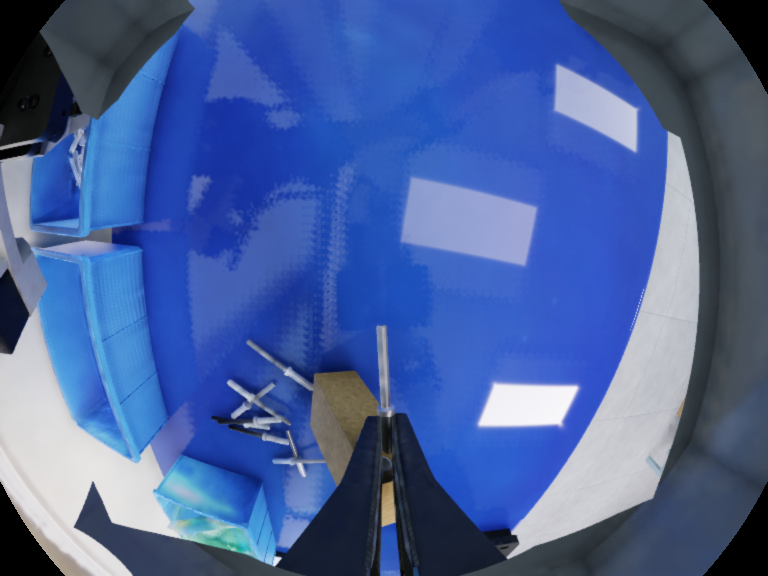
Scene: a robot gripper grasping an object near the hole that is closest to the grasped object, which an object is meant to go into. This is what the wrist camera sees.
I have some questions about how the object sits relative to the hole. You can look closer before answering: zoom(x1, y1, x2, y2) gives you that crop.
zoom(320, 360, 460, 500)
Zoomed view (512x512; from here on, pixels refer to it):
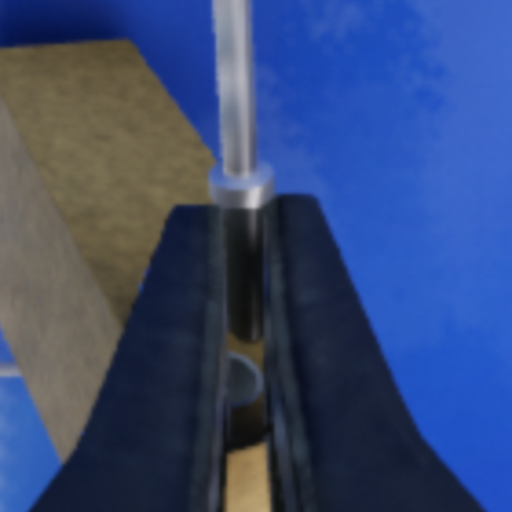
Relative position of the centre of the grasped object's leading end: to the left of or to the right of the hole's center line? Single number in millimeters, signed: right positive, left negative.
1
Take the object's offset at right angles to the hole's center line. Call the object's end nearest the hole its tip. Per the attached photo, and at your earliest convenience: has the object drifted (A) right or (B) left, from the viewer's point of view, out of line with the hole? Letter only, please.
A
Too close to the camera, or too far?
Too close.
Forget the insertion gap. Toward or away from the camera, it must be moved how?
Away from the camera
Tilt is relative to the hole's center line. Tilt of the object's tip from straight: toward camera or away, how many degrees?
Toward, 5°
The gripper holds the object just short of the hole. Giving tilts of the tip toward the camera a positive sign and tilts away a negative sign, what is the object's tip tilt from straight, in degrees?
+5°
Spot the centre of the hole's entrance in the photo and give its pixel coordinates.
[224, 378]
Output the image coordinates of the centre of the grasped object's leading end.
[250, 336]
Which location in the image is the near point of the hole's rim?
[218, 401]
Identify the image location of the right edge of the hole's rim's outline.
[257, 386]
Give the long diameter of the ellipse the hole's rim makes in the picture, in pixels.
66
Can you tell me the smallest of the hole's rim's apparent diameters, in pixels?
46
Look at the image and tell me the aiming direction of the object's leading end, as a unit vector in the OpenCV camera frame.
[0.05, 0.99, 0.12]
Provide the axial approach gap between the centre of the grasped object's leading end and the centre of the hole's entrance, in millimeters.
10
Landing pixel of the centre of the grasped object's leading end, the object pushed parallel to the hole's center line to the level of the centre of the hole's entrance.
[231, 398]
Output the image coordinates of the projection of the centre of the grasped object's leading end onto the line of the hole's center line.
[242, 315]
